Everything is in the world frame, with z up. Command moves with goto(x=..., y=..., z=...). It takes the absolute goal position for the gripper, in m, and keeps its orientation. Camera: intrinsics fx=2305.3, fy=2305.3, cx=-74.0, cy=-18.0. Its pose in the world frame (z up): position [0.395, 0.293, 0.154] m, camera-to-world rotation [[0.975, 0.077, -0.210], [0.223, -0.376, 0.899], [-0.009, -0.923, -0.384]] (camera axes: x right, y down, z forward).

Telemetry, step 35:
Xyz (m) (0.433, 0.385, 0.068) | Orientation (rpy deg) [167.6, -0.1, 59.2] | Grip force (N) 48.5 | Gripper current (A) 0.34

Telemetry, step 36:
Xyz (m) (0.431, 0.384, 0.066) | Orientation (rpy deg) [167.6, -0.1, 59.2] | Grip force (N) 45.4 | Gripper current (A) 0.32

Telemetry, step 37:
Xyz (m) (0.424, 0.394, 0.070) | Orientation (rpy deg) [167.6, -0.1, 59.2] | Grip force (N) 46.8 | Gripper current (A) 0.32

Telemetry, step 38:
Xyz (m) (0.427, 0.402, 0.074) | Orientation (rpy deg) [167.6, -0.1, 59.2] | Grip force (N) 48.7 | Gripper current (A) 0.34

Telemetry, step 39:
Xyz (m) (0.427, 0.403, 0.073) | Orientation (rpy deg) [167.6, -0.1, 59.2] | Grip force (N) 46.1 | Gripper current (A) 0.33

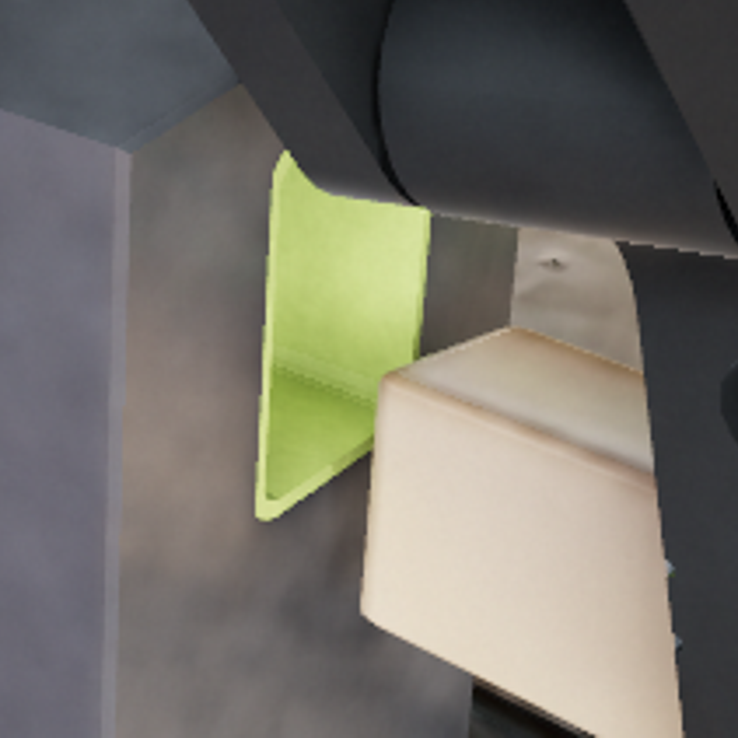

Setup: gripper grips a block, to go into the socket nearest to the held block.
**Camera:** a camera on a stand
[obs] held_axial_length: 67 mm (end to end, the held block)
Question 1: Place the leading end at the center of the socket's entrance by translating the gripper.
goto(x=0.422, y=0.405, z=0.084)

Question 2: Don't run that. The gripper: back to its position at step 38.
goto(x=0.427, y=0.402, z=0.074)
